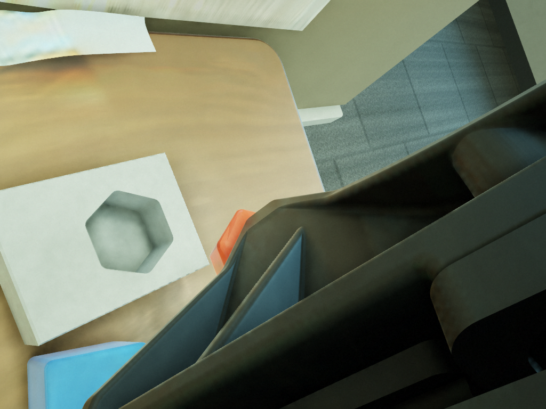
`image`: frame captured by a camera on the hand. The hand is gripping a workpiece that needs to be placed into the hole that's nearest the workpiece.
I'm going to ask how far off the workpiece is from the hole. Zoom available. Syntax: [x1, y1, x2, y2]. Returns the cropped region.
[20, 129, 300, 409]
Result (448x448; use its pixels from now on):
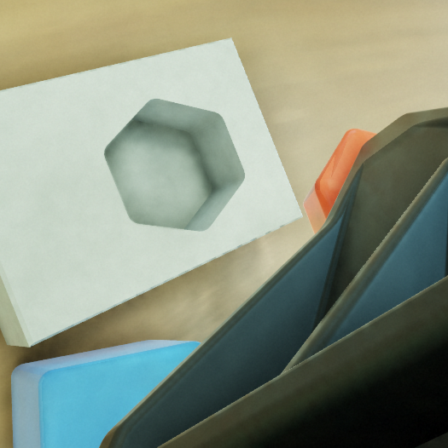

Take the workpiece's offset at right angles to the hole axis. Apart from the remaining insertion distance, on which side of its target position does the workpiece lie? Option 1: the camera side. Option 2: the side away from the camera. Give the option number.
2

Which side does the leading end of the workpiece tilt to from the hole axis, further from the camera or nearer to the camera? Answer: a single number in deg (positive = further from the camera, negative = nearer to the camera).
-4

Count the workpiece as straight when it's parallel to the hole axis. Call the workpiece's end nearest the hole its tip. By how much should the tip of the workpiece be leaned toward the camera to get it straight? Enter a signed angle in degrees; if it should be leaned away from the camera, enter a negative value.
-4°

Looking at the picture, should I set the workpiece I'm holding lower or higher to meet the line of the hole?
higher

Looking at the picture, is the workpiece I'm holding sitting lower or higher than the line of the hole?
lower

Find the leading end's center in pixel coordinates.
x=332, y=209

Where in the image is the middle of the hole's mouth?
x=179, y=164

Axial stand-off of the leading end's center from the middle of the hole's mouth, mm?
24.9 mm

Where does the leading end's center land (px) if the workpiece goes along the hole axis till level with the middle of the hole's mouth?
x=276, y=223
